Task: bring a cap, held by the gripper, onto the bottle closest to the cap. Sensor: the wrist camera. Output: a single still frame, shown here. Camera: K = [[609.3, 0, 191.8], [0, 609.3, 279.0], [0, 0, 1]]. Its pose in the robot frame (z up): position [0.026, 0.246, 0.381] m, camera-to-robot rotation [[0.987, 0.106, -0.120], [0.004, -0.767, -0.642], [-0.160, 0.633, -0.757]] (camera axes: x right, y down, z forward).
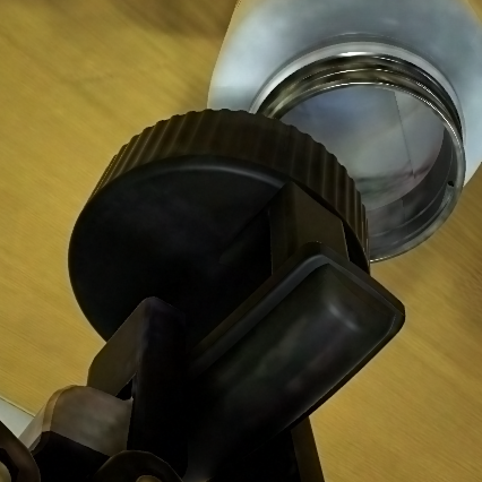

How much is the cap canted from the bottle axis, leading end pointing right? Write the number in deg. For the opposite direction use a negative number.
+1
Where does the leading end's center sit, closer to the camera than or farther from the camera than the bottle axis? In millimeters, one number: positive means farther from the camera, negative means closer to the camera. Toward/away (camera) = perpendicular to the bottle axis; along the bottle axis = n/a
+0.4
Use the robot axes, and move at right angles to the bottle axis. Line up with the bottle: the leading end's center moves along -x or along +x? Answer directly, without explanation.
+x
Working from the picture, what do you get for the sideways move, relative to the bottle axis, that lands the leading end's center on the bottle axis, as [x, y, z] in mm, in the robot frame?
[31.3, 2.1, 0.0]
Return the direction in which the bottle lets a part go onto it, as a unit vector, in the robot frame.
[0.00, 0.00, -1.00]
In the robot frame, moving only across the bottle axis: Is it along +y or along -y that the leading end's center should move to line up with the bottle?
+y
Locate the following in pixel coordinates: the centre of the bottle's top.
(352, 183)
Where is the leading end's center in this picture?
(227, 235)
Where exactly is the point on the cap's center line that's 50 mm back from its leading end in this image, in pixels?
(190, 391)
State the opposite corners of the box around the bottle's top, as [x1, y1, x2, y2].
[246, 80, 465, 266]
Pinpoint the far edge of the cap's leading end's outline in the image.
(228, 331)
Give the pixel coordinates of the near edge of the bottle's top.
(366, 78)
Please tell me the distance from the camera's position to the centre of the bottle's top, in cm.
17.5 cm
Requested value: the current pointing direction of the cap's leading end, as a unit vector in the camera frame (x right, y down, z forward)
[0.18, -0.64, 0.74]
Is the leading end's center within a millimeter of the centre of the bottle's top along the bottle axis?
no
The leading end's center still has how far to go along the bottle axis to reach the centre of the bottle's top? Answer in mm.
26.9 mm
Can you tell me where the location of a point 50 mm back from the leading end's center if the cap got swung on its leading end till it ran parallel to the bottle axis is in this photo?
(195, 388)
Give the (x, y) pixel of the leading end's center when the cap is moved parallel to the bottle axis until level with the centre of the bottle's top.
(238, 180)
